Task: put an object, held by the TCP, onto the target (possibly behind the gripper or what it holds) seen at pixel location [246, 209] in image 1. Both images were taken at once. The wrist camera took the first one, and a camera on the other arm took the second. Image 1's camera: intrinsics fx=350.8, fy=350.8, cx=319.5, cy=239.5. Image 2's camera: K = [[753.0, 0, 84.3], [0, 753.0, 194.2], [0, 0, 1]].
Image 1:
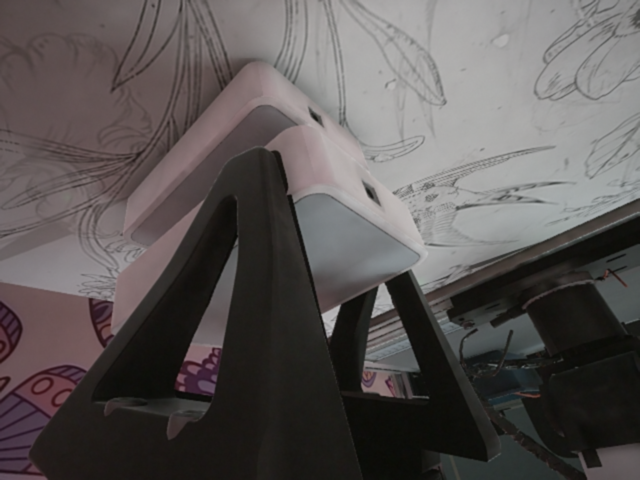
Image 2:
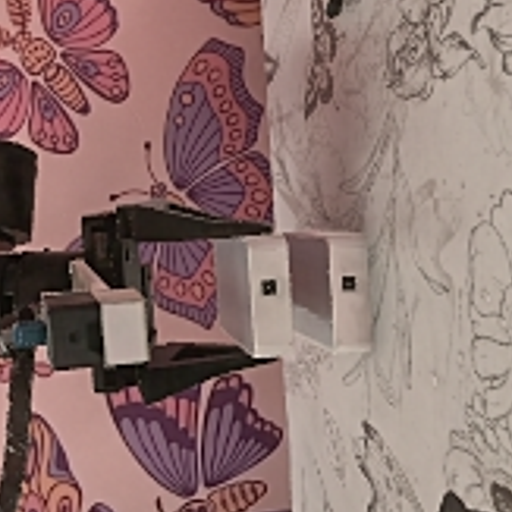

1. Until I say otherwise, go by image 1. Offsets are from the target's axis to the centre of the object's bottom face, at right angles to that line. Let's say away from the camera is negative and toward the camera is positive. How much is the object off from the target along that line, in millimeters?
+10.1 mm
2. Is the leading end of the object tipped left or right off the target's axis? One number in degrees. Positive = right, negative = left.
-1
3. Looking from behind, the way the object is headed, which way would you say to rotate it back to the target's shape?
Counterclockwise.
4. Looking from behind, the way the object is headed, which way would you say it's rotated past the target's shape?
Clockwise.
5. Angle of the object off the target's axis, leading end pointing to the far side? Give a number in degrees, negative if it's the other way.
0
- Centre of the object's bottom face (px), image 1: (263, 243)
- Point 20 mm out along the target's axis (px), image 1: (250, 247)
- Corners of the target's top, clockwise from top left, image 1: (263, 85), (379, 178), (238, 276), (114, 240)
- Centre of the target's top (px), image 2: (305, 287)
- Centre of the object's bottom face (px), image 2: (268, 285)
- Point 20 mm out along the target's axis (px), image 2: (273, 288)
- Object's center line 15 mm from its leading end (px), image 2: (243, 287)
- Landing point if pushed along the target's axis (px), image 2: (310, 283)
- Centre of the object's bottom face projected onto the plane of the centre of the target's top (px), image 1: (256, 193)
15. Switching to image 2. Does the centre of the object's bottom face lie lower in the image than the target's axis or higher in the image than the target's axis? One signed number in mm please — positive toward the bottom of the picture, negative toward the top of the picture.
-2.2
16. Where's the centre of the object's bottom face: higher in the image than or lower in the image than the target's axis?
Higher
